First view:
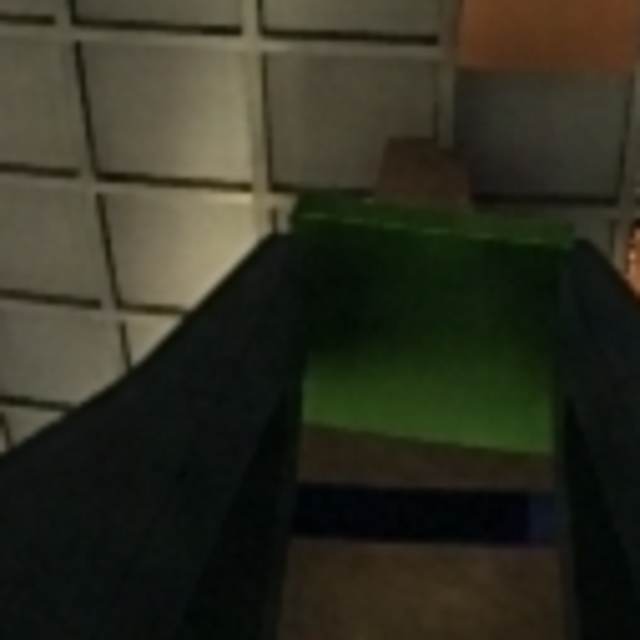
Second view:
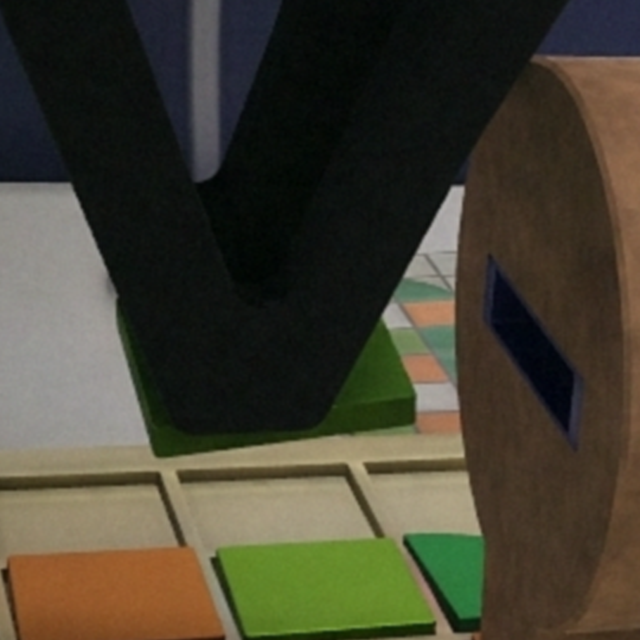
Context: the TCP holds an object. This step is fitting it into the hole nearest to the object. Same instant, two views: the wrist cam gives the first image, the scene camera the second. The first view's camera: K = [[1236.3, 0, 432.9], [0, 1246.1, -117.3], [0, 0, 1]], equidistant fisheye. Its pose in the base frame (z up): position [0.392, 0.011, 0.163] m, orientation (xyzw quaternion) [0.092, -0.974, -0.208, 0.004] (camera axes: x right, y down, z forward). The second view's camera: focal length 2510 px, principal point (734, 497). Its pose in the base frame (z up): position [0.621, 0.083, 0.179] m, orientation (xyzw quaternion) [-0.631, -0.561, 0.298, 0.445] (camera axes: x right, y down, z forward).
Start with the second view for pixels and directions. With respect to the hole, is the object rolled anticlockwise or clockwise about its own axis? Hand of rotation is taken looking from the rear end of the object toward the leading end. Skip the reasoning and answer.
clockwise
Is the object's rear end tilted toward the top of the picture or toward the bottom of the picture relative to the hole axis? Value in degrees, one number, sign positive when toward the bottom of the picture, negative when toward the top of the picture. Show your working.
Leading end at (388, 344)
20 mm back along its center line: (195, 365)
If it were straight, that would be at (195, 349)
The difference has a component of 16.3 px toward the bottom of the picture
At about 9.89 px/mm, that's 16.3 / 9.89 = 1.6 mm
Its rear end leans asin(1.6 / 20) = 5° that way, so its leading end points toward the top of the picture
Final answer: 5
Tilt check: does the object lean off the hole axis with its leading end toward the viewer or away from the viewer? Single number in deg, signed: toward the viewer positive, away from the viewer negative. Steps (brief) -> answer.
Leading end at (388, 344)
20 mm back along its center line: (195, 365)
If it were straight, that would be at (195, 349)
The difference has a component of 1.7 px away from the viewer
At about 1.69 px/mm, that's 1.7 / 1.69 = 1.0 mm
Its rear end leans asin(1.0 / 20) = 3° that way, so its leading end points toward the viewer
Final answer: 3
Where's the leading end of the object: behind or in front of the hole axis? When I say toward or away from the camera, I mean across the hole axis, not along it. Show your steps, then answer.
The second view: leading end at (388, 344), hole at (530, 347)
The first view: leading end at (428, 428), hole at (400, 514)
Let g be the gap along the axis, d the offset away from the second view's camera, and s the offset downward in the second view
s ≈ -0.8 mm
In the second view it looks 14.7 mm out along the axis: 0.96 g + 0.29 d = 14.7
In the first view it looks 2.9 mm across the axis (right is positive): 0.94 d - 0.35 s = 2.9
Solving: g = 14.5 mm, d = 2.8 mm
Final answer: behind
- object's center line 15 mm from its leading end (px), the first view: (433, 316)
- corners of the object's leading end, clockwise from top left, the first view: (308, 398), (556, 431), (553, 456), (299, 422)
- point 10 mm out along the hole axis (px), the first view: (399, 458)
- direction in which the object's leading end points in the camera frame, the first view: [-0.03, 0.95, 0.32]
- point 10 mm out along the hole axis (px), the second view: (438, 350)
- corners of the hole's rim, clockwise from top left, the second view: (495, 267), (574, 374), (568, 435), (490, 323)
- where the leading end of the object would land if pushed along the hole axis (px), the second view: (522, 341)
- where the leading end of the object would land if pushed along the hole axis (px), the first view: (426, 512)
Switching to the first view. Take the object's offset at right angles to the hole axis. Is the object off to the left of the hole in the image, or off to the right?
It's off to the right.
